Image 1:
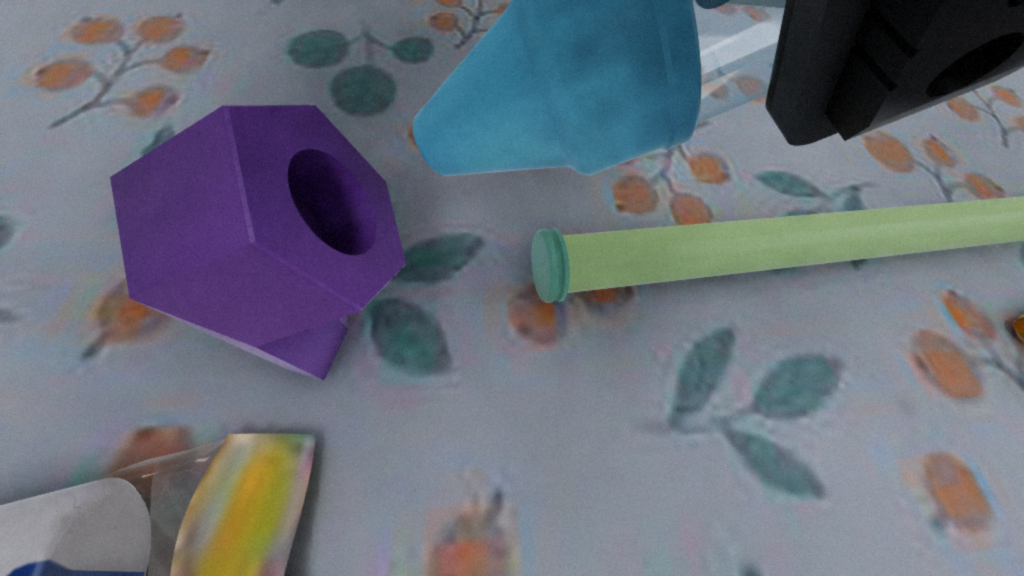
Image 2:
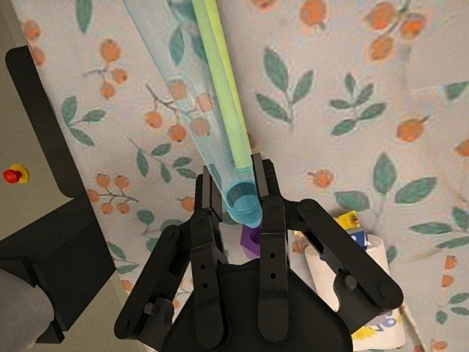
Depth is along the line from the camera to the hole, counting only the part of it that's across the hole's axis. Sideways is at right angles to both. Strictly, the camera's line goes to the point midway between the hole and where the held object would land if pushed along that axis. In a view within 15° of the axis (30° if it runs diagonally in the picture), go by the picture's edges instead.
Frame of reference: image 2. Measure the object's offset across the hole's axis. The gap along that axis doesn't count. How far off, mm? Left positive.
2.6 mm
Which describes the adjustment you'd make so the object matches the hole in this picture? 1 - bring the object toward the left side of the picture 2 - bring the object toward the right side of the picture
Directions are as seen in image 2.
2
